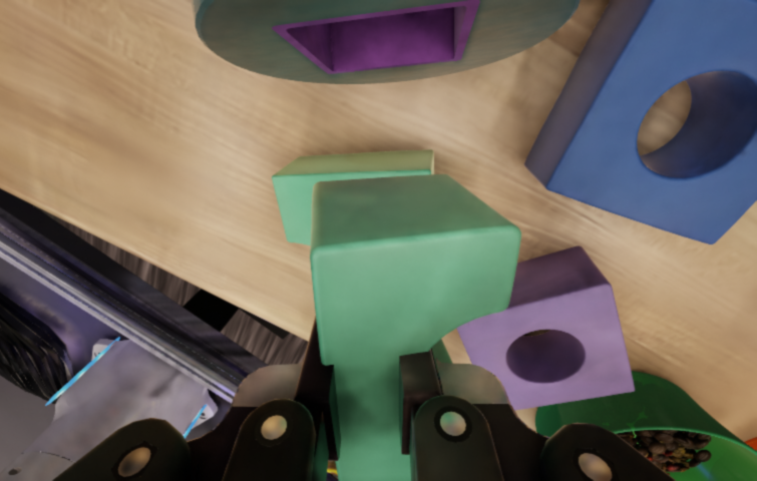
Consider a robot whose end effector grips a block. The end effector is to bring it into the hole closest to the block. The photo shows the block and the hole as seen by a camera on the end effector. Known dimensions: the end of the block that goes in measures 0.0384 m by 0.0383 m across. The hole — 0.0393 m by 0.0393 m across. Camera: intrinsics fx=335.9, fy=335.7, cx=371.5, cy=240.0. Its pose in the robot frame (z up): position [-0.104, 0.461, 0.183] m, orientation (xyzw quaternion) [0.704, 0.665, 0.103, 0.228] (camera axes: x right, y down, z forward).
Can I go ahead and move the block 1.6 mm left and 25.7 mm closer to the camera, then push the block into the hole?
No. That move goes the wrong way. Tilt the block's tail end 12° closer to the camera, pivoting on its leading end. Twist it 17° counterclockwise, as seen from its tail end. Move the block 1.6 mm left and 25.7 mm farther from the camera. Then slide it straight in.
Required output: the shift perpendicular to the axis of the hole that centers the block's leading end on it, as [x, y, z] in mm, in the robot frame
[5.9, -4.7, -24.6]
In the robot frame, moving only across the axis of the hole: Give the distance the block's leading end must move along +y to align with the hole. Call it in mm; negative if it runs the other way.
-4.7
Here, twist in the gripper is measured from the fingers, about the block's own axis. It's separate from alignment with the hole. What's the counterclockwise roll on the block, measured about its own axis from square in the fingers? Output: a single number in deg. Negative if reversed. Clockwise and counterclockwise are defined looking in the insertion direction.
-9
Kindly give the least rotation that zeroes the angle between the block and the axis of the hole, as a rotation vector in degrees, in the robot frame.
[-1, -12, 3]
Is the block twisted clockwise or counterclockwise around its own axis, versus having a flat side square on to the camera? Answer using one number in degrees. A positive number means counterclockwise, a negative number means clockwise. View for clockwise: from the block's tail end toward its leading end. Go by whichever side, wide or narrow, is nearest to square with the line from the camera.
-11
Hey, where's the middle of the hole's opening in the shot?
x=383, y=46
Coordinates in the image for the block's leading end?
x=396, y=197
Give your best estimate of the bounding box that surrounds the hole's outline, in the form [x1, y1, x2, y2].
[283, 4, 467, 72]
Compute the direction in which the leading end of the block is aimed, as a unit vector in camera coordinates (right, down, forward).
[-0.04, -0.90, -0.43]
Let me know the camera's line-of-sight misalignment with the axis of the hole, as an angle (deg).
74
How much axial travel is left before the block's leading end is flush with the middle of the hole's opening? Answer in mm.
37.4 mm
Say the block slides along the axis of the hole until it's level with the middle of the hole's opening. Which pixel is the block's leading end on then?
x=388, y=2
